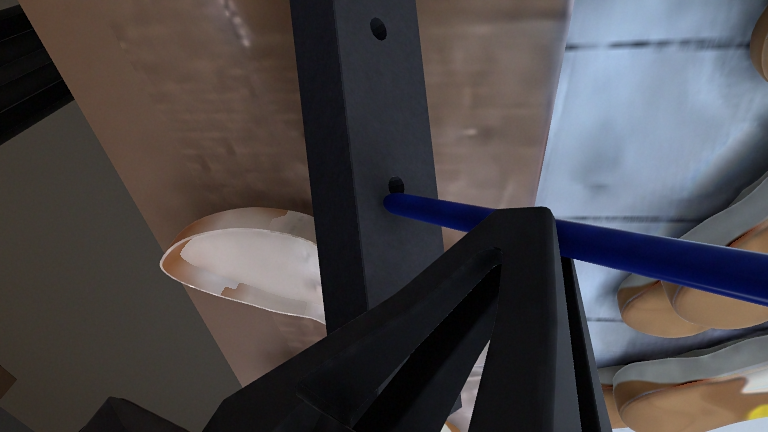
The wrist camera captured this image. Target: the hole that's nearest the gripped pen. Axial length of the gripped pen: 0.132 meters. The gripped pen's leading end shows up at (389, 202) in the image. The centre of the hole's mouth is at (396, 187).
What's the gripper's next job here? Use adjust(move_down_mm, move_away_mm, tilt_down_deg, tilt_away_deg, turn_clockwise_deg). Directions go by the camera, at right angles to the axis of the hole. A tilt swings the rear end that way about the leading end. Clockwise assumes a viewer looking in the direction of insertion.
adjust(-5.2, 8.2, -11, 13, 0)
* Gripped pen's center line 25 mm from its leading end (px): (433, 211)
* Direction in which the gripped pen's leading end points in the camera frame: [-0.54, -0.14, 0.83]
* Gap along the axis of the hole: 3.2 mm
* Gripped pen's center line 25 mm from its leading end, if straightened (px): (444, 193)
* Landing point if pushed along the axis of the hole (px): (383, 203)
